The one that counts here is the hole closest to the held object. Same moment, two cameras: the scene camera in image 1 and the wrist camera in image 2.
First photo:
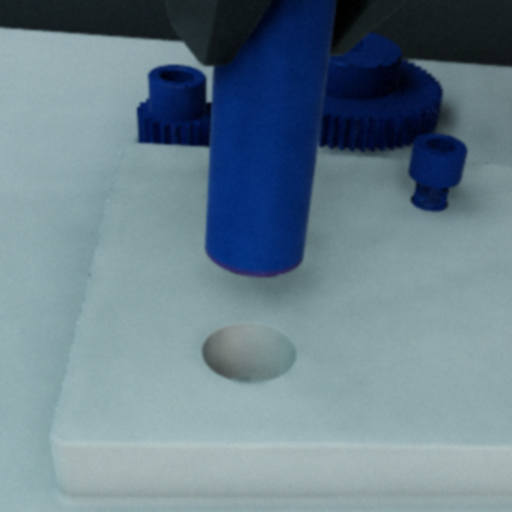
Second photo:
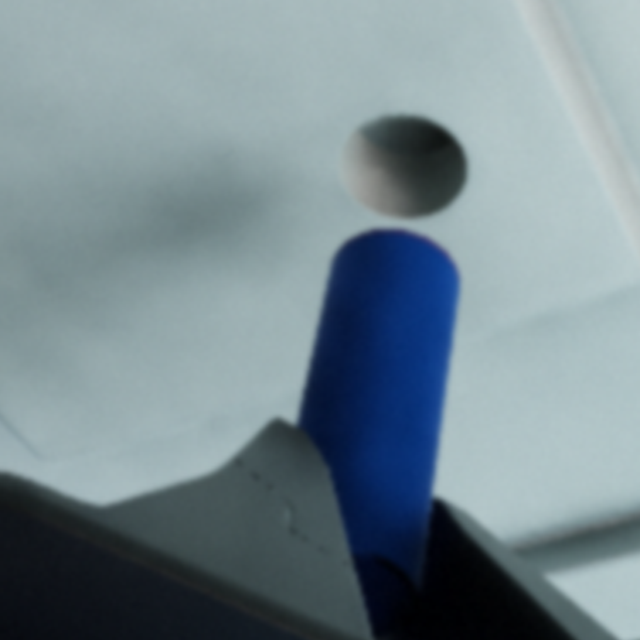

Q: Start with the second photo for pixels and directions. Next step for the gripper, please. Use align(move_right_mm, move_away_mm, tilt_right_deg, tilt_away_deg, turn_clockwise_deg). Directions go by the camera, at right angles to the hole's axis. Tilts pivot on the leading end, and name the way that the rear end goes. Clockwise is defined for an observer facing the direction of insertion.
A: align(-0.3, 0.2, 3, 1, 0)
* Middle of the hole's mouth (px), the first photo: (249, 350)
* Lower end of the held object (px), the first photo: (254, 252)
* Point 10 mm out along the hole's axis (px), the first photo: (251, 306)
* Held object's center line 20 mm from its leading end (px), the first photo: (264, 137)
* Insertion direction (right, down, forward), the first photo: [-0.11, 0.76, 0.64]
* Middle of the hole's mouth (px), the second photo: (402, 169)
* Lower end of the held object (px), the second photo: (395, 277)
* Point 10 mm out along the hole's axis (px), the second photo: (398, 218)
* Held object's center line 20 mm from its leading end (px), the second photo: (375, 393)
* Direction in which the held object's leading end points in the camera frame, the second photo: [0.11, -0.76, 0.64]
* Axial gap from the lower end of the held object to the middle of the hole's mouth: 21.2 mm
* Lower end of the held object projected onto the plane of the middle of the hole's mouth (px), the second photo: (405, 167)
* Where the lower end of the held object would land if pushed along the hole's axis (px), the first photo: (249, 352)
